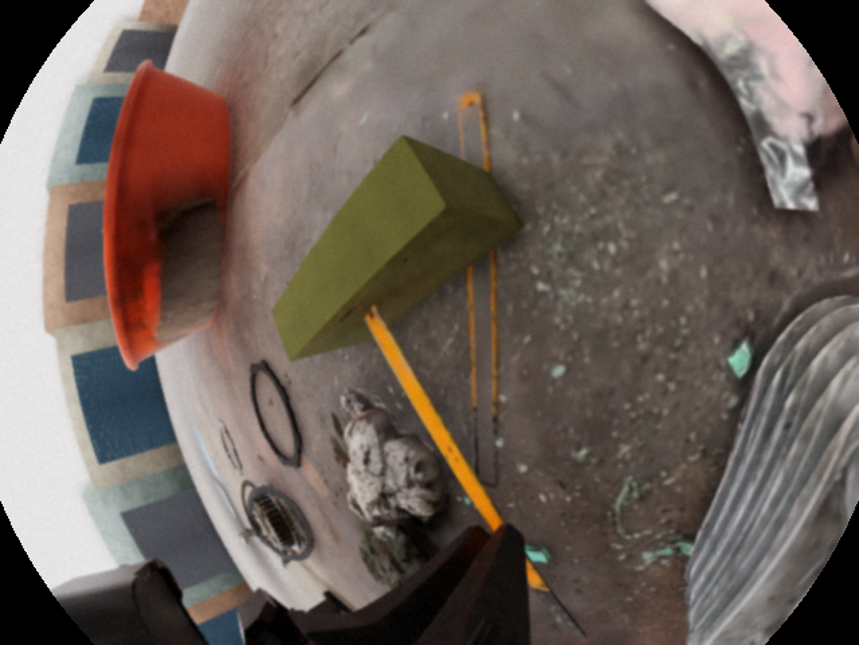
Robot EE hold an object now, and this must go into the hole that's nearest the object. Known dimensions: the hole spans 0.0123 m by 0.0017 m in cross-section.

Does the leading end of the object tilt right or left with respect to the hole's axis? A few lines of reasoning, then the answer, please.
Leading end at [369, 311]
50 mm back along its center line: [439, 431]
If it were straight, that would be at [428, 437]
The difference has a component of 12.0 px right
At about 2.84 px/mm, that's 12.0 / 2.84 = 4.2 mm
Its rear end leans asin(4.2 / 50) = 5° that way, so its leading end points left
=> left
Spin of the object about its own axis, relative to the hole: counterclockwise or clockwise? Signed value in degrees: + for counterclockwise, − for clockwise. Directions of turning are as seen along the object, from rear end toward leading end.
13
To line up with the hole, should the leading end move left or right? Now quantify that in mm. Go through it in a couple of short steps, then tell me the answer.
Leading end at [369, 311], hole at [348, 313]
Gap along the axis ≈ 2.6 mm
Pushed straight in, it lands at [366, 305]
Its miss has a component of 20.4 px right
Scale that way ≈ 2.7 px/mm
Offset = 20.4 / 2.7 = 7.6 mm
=> 7.6 mm left
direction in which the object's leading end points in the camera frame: [-0.51, -0.85, 0.16]
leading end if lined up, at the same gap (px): [350, 320]
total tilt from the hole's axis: 5°
